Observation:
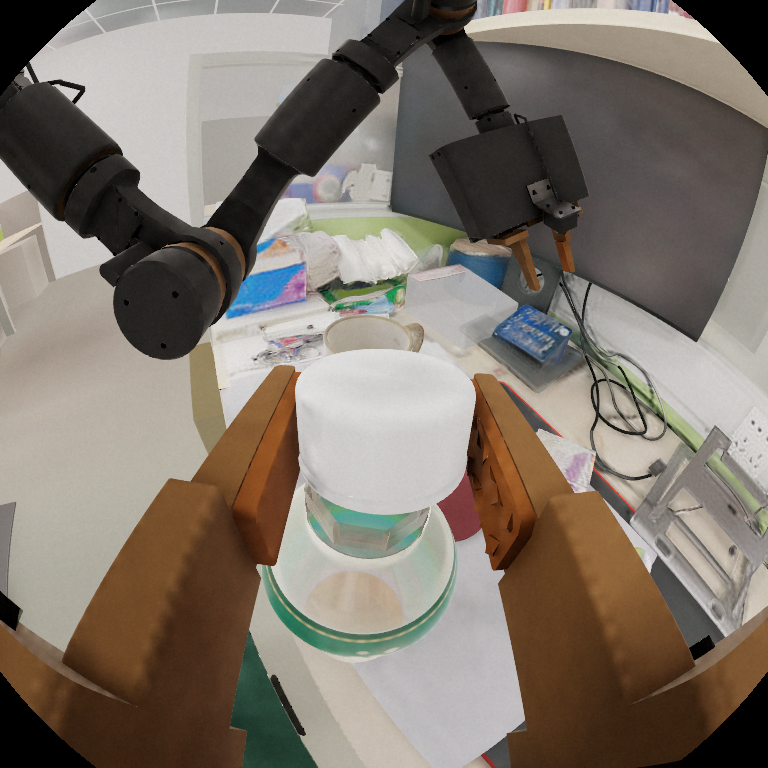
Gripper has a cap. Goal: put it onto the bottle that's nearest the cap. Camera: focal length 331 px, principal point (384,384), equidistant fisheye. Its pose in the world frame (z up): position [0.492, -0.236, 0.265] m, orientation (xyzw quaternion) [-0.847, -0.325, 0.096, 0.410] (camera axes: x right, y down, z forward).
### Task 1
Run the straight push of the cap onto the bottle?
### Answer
Not yet. Tilt the cap's back end 5.1° right and 15.4° toward the camera, pivoting on its bottom. Move the cap 1.7 mm left and 2.4 mm toward the camera. Then slide it straight on.
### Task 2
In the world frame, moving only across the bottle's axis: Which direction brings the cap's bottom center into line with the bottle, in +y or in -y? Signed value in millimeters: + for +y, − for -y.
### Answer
-3.0
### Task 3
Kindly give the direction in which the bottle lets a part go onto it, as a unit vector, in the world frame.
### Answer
[0.00, 0.00, -1.00]
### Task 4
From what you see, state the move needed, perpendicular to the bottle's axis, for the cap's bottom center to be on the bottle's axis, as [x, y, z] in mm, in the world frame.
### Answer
[-0.1, -3.0, 0.0]
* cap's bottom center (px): (382,455)
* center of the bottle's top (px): (369,478)
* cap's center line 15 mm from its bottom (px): (386,381)
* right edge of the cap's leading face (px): (464,460)
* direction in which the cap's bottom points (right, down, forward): [-0.04, 0.91, 0.42]
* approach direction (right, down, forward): [-0.10, 0.76, 0.65]
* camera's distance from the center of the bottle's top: 6.3 cm
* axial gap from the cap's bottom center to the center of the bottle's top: 4.4 mm
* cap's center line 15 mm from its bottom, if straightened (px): (392,396)
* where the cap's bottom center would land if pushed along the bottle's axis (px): (380,469)
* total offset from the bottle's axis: 3.0 mm
